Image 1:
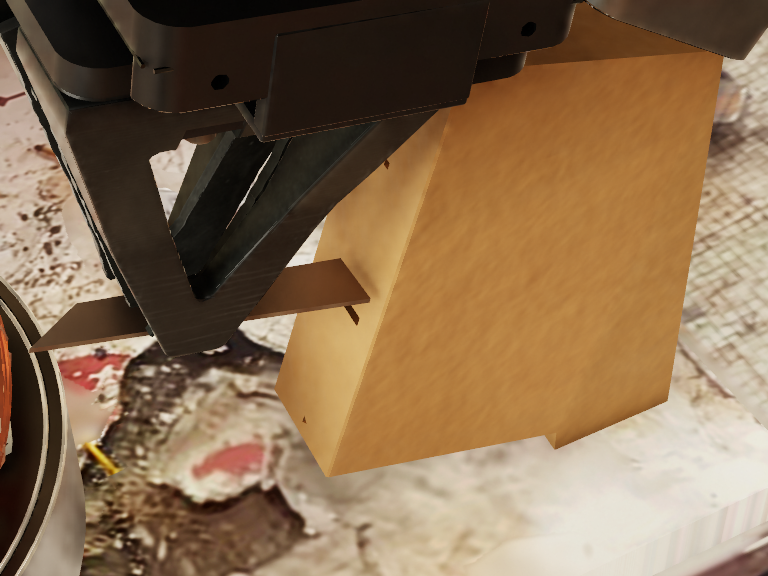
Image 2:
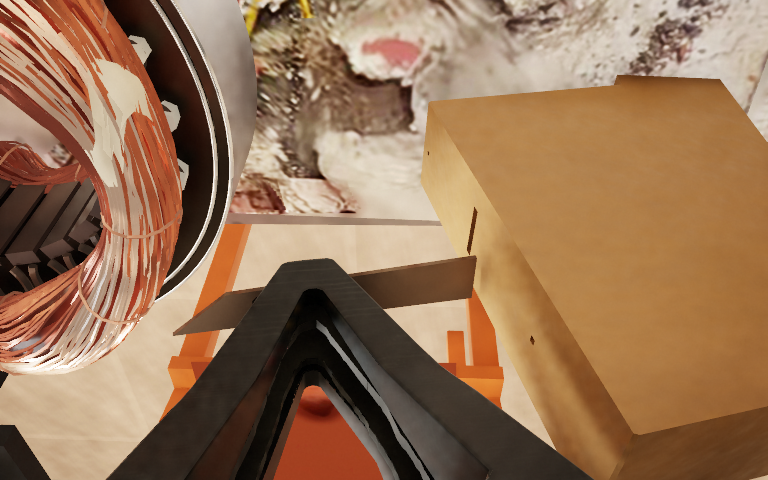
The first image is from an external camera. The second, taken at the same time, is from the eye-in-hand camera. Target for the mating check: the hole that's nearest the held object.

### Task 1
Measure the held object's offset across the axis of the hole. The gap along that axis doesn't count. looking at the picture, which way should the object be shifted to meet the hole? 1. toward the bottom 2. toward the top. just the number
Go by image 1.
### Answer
1
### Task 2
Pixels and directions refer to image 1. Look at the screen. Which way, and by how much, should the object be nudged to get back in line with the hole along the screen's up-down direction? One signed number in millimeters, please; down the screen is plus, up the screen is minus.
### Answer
+3.3 mm
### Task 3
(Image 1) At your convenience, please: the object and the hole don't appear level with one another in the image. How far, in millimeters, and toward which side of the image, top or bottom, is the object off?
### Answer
Toward the top, 3.3 mm
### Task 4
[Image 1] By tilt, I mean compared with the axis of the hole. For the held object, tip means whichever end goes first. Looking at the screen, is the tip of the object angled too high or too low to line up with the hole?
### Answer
Too high
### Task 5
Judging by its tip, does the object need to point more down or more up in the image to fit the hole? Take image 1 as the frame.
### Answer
down
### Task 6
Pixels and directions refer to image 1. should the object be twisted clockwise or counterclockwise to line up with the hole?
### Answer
clockwise
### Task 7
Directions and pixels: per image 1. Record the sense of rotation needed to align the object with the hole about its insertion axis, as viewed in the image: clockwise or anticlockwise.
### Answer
clockwise
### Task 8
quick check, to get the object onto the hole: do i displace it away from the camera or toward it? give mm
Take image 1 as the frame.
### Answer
away from the camera, 10.2 mm
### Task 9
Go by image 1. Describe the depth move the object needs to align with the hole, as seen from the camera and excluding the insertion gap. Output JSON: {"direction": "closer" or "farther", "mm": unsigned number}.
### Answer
{"direction": "farther", "mm": 10.2}
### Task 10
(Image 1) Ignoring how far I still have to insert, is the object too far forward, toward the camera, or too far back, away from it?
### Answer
It's too far forward.
